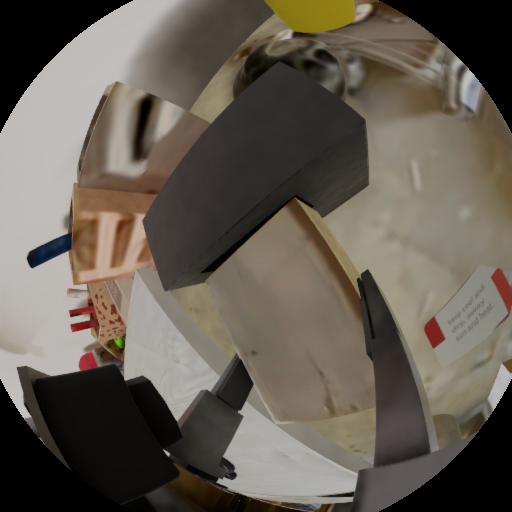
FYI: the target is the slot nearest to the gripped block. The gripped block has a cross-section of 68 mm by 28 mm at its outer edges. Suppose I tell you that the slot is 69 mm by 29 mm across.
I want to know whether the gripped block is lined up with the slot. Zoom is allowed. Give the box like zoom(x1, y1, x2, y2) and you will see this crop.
zoom(130, 150, 440, 460)
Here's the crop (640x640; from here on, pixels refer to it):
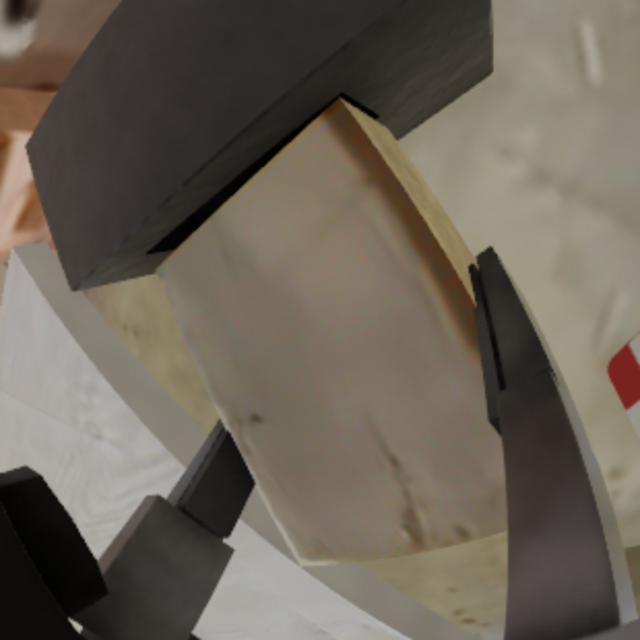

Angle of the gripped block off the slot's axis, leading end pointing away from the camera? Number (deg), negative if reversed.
8.1

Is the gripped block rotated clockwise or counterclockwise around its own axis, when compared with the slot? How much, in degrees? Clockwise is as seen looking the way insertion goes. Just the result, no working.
counterclockwise, 1.7°

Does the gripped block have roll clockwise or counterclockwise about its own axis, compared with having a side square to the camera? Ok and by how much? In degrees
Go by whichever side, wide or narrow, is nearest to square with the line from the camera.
counterclockwise, 29.6°

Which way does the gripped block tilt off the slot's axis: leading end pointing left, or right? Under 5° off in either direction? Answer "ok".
ok

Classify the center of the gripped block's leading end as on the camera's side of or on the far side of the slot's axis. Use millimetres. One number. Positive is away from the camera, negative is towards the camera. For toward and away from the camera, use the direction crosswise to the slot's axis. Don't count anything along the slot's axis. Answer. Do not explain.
0

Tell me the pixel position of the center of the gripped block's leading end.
(266, 201)

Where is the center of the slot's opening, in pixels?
(257, 186)

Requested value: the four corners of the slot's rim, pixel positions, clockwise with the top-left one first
(143, 255), (342, 92), (380, 116), (208, 243)

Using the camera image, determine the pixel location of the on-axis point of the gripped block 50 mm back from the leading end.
(361, 377)

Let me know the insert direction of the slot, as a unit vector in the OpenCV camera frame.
[-0.46, -0.86, 0.23]

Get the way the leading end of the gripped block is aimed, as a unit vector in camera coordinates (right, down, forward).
[-0.43, -0.83, 0.36]

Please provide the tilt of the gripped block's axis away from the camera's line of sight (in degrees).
67.1°

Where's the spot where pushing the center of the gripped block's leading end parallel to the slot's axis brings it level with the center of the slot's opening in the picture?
(258, 186)
